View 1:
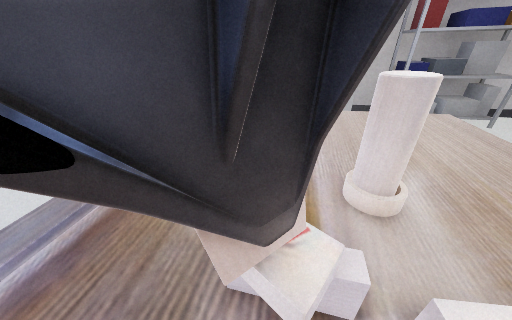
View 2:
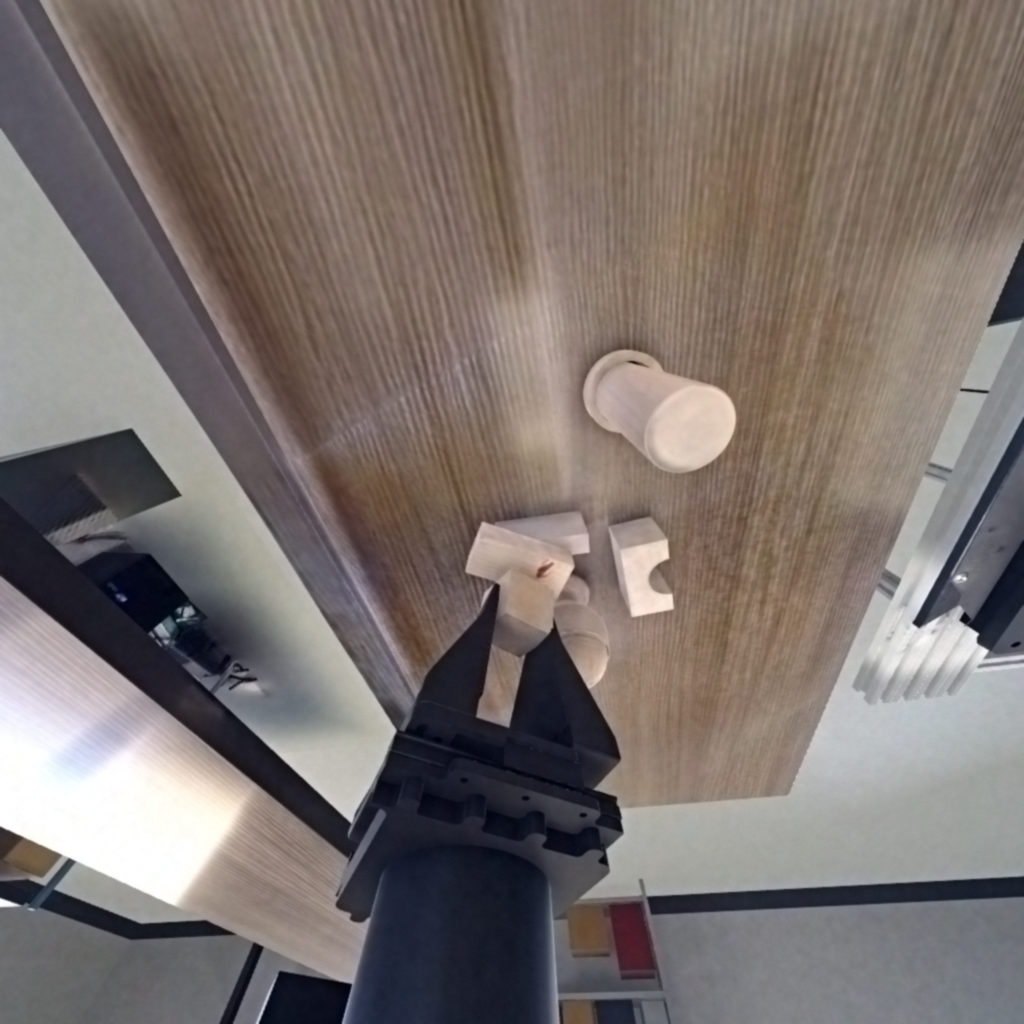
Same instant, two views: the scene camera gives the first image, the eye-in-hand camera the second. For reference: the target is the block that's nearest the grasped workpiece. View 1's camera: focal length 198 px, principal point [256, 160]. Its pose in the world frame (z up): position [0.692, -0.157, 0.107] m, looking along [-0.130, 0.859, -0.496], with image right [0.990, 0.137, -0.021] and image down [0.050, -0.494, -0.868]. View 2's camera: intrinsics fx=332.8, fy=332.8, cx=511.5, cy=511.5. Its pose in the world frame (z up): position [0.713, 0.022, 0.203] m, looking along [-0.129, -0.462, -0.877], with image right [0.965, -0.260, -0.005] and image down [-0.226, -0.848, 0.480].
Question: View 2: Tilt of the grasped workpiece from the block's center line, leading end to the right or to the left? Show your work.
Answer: Leading end at [518, 591]
30 mm back along its center line: [511, 635]
If it were straight, that would be at [518, 631]
The difference has a component of 7.2 px to the left
At about 1.95 px/mm, that's 7.2 / 1.95 = 3.7 mm
Its back end leans asin(3.7 / 30) = 7° that way, so its leading end points to the right
Final answer: Right
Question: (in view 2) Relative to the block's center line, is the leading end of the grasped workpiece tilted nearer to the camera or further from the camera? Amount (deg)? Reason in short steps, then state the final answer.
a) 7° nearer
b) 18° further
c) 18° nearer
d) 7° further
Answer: If it were straight, the grasped workpiece would be seen about 42° from end-on
It's seen about 49° from end-on
Its back end leans 49 - 42 = 7° further from the camera, so its leading end points nearer to the camera
Final answer: a
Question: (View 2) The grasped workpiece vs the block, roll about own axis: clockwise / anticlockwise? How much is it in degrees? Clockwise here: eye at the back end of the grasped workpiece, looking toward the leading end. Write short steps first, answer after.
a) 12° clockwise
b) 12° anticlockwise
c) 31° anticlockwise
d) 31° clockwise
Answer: Across its leading end, its midline runs from [496, 579] to [539, 602]
Matched to the block, that would run from [494, 582] to [541, 599]
So it's rolled about 12° clockwise
Final answer: a
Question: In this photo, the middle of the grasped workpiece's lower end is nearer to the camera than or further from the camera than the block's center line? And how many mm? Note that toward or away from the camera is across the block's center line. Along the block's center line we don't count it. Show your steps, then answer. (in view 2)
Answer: View 2: leading end at [518, 591], block at [520, 569]
View 1: leading end at [244, 224], block at [258, 223]
Let g be the gap along the axis, d the offset away from view 2's camera, and s the offset to the right in view 2
s ≈ -1.6 mm
In view 2 it looks 12.6 mm out along the axis: 0.62 g + 0.78 d = 12.6
In view 1 it looks -0.2 mm out along the axis: 0.67 g - 0.69 d - 0.27 s = -0.2
Solving: g = 8.6 mm, d = 9.3 mm
Final answer: 9.3 mm further
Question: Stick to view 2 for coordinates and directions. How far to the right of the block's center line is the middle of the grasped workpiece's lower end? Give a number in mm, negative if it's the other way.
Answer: -1.6
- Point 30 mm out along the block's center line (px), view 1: [257, 158]
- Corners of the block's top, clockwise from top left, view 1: [187, 206], [236, 178], [349, 245], [304, 316]
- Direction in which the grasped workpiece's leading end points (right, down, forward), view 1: [0.18, 0.83, 0.54]
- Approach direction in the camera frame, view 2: [0.01, -0.48, 0.88]
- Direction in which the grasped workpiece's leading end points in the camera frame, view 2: [0.13, -0.57, 0.81]
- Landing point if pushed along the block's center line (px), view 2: [518, 581]
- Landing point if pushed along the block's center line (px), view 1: [245, 241]
